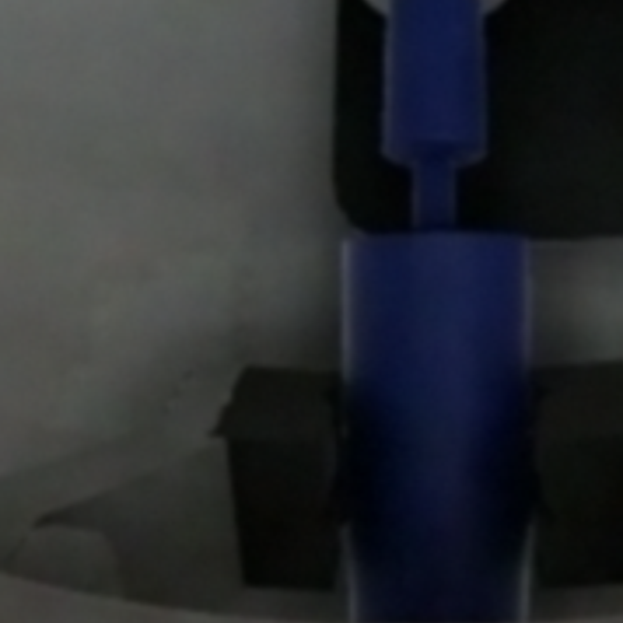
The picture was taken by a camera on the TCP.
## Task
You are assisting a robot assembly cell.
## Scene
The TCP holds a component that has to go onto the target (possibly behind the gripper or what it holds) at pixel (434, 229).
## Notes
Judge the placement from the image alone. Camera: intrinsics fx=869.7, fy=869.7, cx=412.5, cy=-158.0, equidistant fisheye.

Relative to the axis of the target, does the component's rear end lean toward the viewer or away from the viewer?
away
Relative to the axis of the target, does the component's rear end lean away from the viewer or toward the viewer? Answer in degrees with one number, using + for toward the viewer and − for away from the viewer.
-4
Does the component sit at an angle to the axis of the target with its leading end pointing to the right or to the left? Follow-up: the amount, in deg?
0 degrees
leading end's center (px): (435, 243)
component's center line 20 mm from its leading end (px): (437, 432)
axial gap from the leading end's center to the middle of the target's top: 1.6 mm
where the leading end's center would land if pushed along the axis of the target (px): (435, 229)
